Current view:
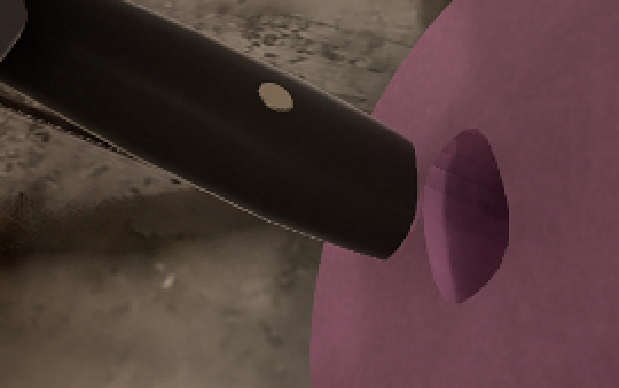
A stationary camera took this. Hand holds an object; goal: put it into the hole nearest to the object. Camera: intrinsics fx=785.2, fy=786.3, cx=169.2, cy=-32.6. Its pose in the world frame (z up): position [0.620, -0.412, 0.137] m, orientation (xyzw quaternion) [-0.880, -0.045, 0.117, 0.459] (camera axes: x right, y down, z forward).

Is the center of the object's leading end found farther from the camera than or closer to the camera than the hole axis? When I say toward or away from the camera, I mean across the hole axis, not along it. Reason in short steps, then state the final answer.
Leading end at (409, 208), hole at (461, 210)
Gap along the axis ≈ 5.4 mm
Pushed straight in, it lands at (451, 226)
Its miss has a component of 4.3 px farther from the camera
Scale that way ≈ 4.85 px/mm
Offset = 4.3 / 4.85 = 0.9 mm
Answer: Farther
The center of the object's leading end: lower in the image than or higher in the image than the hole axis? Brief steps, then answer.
Leading end at (409, 208), hole at (461, 210)
Gap along the axis ≈ 5.4 mm
Pushed straight in, it lands at (451, 226)
Its miss has a component of 19.8 px down in the image
Scale that way ≈ 8.92 px/mm
Offset = 19.8 / 8.92 = 2.2 mm
Answer: Lower
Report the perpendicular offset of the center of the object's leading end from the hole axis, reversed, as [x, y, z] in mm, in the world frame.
[1.2, 0.9, 1.8]
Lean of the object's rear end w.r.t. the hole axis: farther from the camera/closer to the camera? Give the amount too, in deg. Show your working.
If it were straight, the object would be seen about 63° from end-on
It's seen about 71° from end-on
Its rear end leans 71 - 63 = 8° farther from the camera, so its leading end points closer to the camera
Answer: 8° farther
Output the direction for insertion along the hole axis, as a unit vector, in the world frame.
[0.84, 0.00, -0.54]
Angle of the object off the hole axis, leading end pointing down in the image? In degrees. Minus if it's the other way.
2
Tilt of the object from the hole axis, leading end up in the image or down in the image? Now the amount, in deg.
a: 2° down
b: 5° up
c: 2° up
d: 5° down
a
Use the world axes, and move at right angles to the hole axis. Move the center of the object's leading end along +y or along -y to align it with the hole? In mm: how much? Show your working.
Move down in the image ≈ -2.2 mm, along [-0.38, -0.71, -0.60]
Move farther from the camera ≈ -0.9 mm, along [-0.38, 0.71, -0.59]
y: -2.2 × -0.71 + -0.9 × 0.71 = 0.9 mm
Answer: 0.9 mm +y
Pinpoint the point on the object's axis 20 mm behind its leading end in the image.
(249, 128)
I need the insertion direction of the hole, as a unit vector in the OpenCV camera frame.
[0.90, 0.42, 0.09]
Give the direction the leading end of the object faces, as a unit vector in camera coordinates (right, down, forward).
[0.90, 0.44, -0.06]
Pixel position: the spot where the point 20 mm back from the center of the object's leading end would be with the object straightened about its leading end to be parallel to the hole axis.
(251, 137)
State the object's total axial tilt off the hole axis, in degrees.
9
